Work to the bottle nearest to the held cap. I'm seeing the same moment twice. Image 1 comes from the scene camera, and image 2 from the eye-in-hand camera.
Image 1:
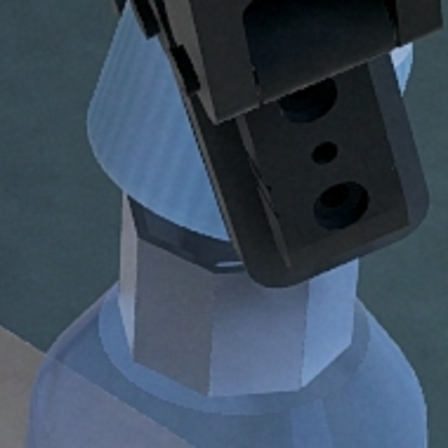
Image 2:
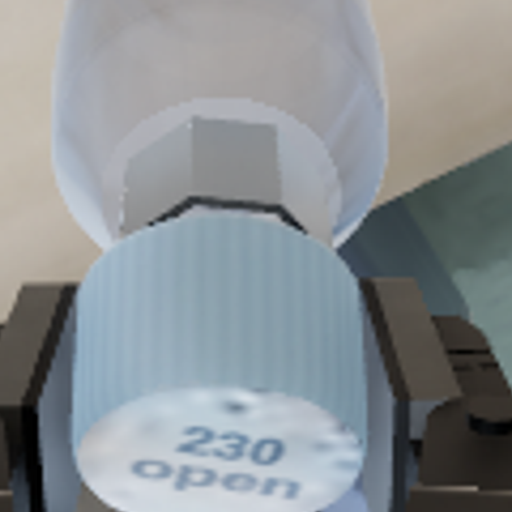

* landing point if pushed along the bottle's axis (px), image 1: (223, 206)
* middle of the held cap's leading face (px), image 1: (226, 162)
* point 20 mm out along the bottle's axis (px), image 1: (251, 61)
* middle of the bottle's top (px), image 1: (242, 201)
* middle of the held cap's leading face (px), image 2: (219, 305)

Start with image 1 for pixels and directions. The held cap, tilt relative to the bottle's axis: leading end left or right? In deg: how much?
left, 13 deg

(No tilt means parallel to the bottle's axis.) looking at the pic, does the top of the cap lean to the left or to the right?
right
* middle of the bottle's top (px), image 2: (222, 288)
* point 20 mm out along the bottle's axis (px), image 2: (225, 397)

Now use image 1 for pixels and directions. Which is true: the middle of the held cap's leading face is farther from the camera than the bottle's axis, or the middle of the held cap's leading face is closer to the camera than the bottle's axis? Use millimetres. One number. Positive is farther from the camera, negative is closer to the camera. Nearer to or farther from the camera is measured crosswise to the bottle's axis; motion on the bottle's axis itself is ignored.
-1.3

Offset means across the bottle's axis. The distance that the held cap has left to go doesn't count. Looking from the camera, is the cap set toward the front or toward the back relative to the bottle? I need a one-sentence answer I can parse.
It is set toward the front.

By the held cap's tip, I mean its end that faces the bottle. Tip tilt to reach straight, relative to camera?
4° away from the camera.

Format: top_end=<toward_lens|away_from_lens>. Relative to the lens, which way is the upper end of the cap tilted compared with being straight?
top_end=away_from_lens
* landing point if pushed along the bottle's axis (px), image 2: (218, 272)
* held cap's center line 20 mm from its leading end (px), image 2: (219, 448)

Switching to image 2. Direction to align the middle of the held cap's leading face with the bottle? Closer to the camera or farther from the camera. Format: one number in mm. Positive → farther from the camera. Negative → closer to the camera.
2.5

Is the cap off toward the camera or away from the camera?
toward the camera
